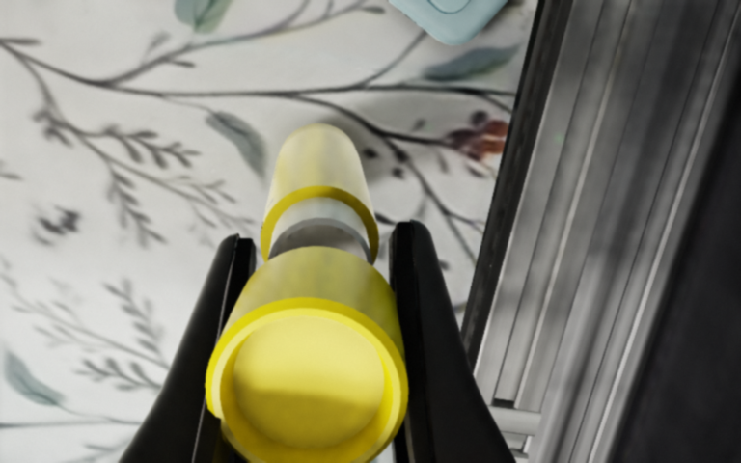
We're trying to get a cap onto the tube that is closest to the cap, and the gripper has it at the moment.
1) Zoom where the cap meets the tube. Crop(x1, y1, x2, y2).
crop(160, 110, 500, 450)
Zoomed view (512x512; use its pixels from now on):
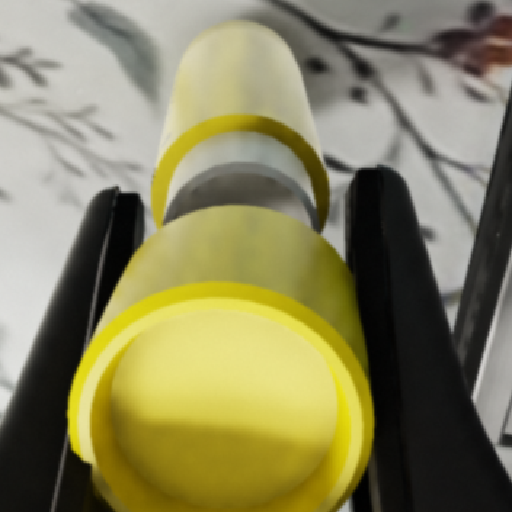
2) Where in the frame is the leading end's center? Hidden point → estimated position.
(238, 324)
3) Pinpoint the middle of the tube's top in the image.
(241, 240)
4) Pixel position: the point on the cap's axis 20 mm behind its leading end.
(222, 416)
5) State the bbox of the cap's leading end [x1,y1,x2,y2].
[112, 205, 363, 437]
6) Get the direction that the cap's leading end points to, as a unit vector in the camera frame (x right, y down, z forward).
[0.00, -0.27, 0.96]
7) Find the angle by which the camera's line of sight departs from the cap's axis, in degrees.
23.3 degrees
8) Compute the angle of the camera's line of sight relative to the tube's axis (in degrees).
20.8 degrees
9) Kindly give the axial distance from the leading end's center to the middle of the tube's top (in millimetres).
24.4 mm
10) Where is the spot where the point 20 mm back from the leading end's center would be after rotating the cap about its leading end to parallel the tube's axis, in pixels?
(238, 424)
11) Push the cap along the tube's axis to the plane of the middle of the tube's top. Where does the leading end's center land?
(237, 240)
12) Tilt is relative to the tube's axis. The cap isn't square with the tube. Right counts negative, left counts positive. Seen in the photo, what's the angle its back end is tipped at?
3.8°
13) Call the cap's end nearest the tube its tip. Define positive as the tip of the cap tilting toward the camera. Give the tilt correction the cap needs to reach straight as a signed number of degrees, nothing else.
2.1
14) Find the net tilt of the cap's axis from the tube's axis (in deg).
4.4 degrees
